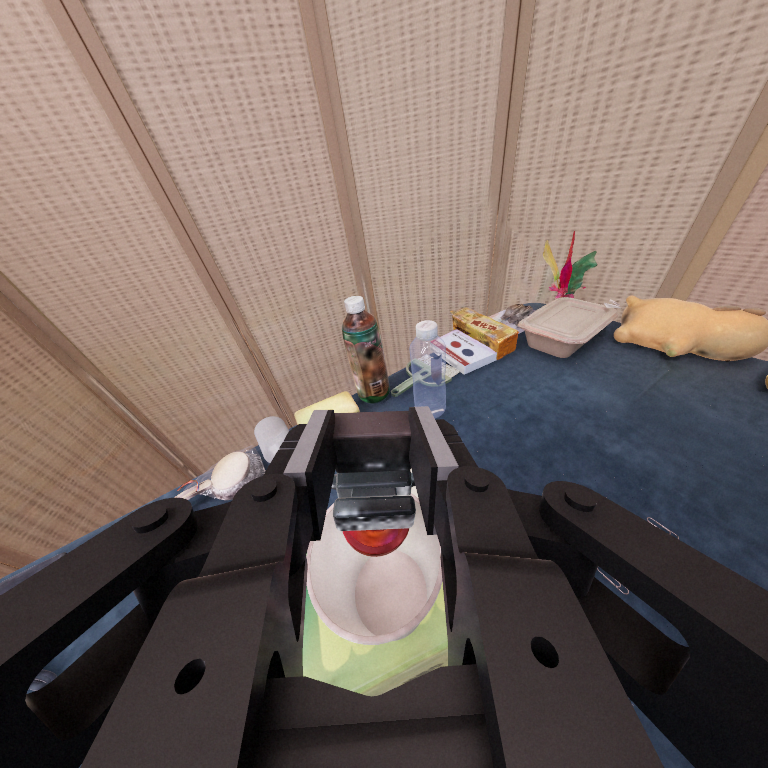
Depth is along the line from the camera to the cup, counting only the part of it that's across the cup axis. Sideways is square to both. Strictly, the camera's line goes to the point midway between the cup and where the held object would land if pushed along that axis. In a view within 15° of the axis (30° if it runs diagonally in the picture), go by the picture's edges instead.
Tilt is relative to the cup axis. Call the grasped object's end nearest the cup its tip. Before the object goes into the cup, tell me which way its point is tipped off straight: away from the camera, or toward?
Away

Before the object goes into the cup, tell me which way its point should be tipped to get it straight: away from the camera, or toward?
Toward

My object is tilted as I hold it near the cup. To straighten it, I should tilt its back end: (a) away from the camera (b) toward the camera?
a

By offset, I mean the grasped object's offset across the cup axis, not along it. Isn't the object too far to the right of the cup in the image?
Yes

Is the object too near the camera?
No

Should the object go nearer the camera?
Yes

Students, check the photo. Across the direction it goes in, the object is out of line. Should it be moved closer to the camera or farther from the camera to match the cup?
Closer

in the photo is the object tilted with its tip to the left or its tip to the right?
left

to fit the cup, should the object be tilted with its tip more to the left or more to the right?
right
